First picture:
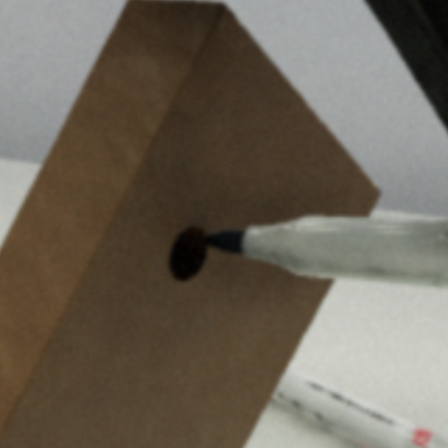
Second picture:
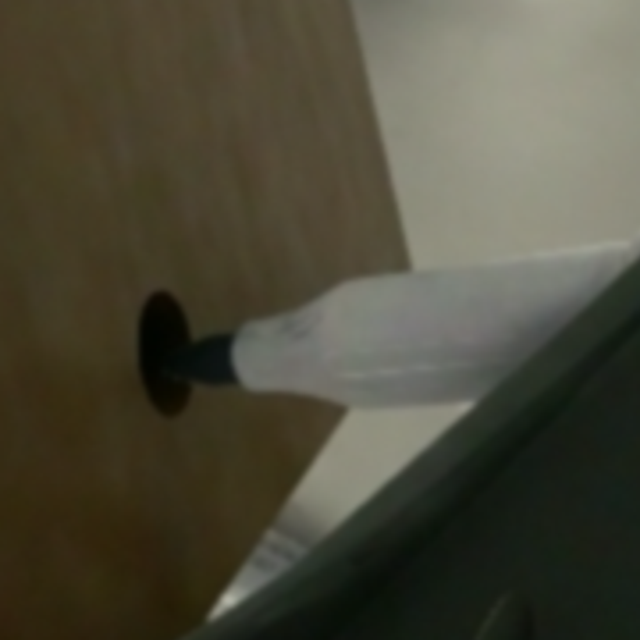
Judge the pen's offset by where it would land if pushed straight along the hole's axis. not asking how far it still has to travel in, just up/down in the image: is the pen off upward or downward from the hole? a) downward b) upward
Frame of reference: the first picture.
b
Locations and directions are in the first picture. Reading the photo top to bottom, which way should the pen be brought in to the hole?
Toward the bottom
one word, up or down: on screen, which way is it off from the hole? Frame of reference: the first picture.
up
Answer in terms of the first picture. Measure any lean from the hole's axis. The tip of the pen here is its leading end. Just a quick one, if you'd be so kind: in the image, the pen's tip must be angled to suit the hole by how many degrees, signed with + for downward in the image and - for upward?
-11.2°
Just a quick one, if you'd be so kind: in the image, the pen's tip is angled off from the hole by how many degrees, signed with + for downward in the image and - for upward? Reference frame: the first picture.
+11.2°
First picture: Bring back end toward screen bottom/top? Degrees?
Toward screen bottom, 11.2°
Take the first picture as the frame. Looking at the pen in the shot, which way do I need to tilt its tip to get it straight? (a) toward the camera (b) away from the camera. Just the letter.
b
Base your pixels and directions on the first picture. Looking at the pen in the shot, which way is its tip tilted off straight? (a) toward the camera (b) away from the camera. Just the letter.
a
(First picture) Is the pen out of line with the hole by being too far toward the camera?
No
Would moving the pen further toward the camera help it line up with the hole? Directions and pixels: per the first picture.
Yes
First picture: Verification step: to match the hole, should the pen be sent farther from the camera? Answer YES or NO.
NO
